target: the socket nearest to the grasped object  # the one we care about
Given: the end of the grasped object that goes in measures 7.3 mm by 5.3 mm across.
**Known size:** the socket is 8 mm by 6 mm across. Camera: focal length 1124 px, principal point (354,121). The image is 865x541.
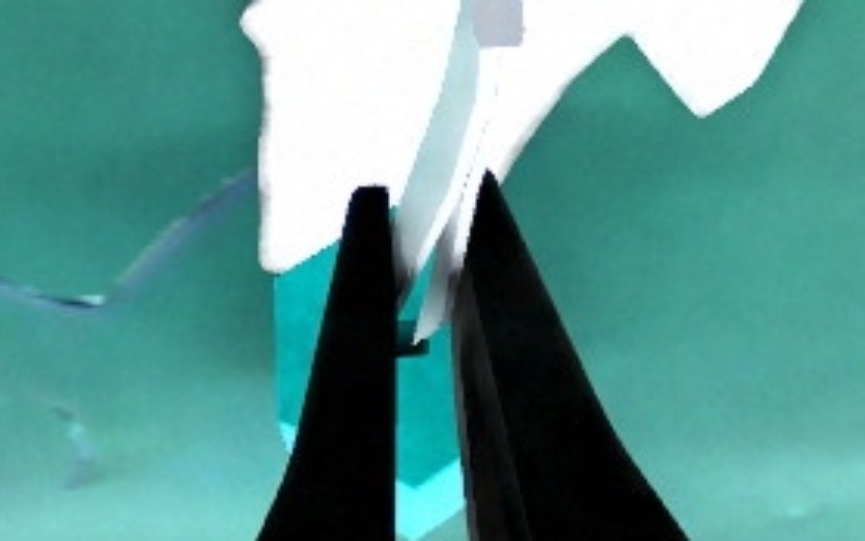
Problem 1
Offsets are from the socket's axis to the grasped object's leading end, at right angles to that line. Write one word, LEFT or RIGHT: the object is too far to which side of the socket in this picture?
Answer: LEFT

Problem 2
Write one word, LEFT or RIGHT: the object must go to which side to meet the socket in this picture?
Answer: RIGHT

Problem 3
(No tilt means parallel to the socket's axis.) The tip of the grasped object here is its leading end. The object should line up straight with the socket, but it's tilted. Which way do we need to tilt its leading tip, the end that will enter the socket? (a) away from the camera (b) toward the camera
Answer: b

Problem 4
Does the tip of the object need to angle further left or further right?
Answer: Further right

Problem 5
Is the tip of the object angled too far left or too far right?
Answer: Too far left

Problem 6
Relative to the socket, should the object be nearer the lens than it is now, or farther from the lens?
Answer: Farther
